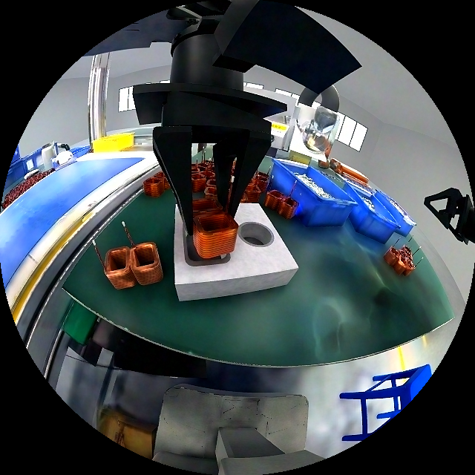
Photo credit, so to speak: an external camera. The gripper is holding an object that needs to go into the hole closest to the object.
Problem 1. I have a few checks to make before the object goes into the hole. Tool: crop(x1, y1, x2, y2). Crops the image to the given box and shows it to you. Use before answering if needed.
crop(130, 160, 280, 310)
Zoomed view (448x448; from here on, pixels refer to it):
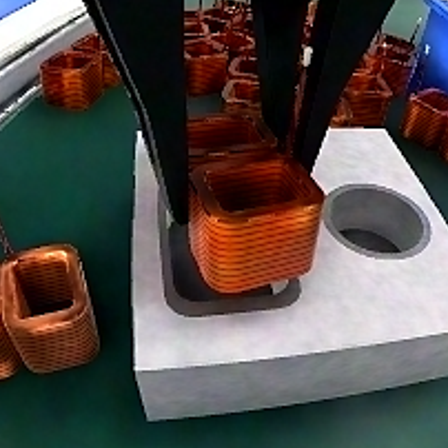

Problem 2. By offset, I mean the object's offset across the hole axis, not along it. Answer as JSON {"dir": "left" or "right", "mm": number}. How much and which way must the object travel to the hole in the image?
{"dir": "left", "mm": 3.6}

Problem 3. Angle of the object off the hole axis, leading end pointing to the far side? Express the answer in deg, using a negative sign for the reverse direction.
-4

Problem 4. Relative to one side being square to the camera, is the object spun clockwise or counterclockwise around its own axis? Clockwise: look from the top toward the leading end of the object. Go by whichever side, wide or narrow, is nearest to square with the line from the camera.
Counterclockwise

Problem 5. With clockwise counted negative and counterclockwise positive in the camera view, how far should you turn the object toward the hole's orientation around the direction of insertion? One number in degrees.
-11°

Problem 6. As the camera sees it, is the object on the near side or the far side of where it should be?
the near side
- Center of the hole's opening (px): x=220, y=226
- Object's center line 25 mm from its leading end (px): x=236, y=146
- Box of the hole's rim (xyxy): [164, 170, 293, 303]
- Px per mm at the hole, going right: 3.3
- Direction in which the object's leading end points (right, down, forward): [-0.14, 0.78, 0.61]
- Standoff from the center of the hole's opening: 4.4 mm
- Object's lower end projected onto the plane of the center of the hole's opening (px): x=232, y=234
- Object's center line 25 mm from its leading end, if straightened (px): x=238, y=150
